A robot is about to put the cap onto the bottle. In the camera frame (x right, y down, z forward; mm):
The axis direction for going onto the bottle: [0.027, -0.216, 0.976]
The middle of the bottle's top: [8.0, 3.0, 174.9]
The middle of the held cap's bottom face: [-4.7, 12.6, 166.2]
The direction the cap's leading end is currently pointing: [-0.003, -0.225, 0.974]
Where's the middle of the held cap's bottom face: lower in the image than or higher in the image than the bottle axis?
Lower
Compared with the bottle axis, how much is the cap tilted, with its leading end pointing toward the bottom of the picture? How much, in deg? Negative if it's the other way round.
-1
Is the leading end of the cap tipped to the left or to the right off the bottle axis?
Left
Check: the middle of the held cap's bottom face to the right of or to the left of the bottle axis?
Left
